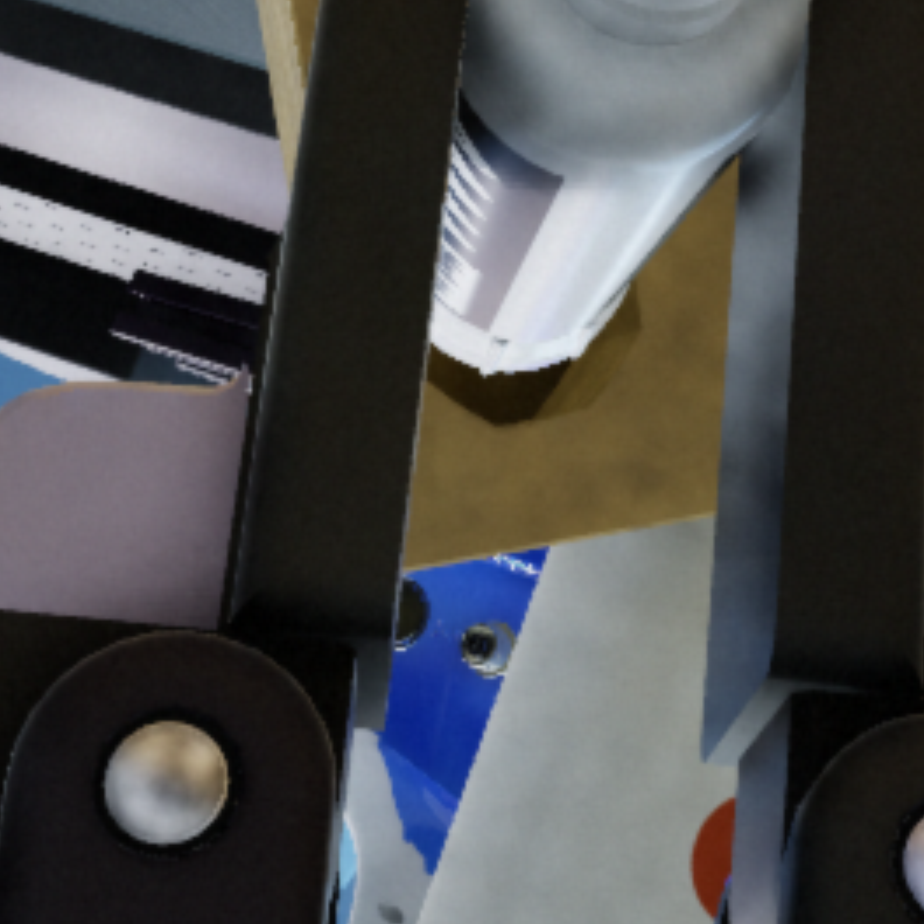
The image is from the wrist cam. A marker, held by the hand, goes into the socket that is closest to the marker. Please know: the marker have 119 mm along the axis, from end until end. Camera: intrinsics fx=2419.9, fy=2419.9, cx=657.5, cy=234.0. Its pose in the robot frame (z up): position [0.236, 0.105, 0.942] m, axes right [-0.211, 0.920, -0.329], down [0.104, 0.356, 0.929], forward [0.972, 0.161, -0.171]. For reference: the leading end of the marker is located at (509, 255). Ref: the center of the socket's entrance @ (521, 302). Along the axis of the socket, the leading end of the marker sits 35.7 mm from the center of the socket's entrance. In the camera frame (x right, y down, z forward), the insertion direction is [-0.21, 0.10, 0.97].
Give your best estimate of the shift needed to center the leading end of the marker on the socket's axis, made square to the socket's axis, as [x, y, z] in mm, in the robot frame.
[0.0, 6.5, -1.3]

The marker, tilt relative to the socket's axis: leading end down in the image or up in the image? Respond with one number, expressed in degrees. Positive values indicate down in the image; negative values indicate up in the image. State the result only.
3

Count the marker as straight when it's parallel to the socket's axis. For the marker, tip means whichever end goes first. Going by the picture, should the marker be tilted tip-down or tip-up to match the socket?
tip-up

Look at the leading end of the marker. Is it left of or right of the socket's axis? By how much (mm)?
6.6 mm left

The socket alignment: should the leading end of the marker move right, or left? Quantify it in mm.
6.6 mm right

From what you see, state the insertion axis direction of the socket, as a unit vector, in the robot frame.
[1.00, 0.00, 0.00]

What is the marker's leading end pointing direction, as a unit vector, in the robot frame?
[1.00, 0.09, 0.02]

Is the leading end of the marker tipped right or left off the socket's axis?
Right

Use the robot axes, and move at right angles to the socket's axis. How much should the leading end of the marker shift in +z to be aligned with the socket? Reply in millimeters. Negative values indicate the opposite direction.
-1.3

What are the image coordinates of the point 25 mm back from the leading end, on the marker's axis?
(533, 204)

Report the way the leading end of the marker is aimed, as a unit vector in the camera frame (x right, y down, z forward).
[-0.13, 0.15, 0.98]

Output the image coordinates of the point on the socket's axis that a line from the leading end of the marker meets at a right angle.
(589, 269)

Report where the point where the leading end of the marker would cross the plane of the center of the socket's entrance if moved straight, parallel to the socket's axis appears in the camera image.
(452, 291)
